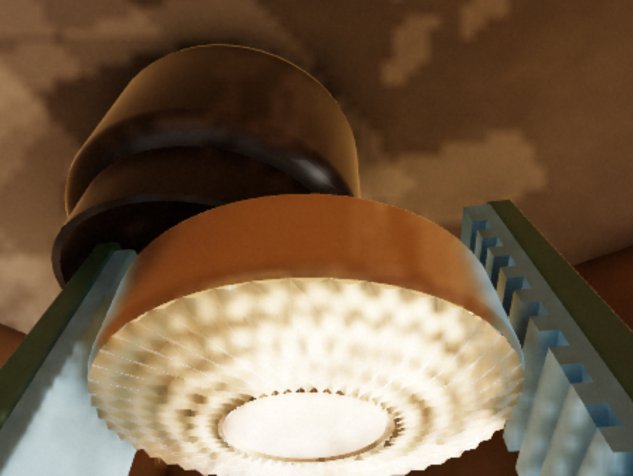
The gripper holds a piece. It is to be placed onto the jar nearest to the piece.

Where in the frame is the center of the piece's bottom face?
(305, 334)

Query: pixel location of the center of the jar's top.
(201, 297)

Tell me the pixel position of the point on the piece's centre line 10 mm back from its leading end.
(306, 400)

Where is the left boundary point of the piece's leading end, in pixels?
(118, 317)

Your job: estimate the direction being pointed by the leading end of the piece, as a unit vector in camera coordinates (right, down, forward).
[0.00, -0.63, 0.77]

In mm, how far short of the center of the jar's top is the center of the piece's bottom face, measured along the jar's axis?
6 mm

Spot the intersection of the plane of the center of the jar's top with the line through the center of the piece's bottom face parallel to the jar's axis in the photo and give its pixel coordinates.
(306, 300)

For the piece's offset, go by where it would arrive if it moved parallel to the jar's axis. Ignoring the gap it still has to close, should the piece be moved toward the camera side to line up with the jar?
No

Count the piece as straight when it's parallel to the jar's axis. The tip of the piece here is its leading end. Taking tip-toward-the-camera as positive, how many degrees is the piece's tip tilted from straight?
-5 degrees

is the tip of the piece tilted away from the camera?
yes

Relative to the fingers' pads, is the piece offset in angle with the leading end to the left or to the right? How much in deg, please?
0°

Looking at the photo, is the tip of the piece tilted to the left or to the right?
To the left.

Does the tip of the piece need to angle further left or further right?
Further right
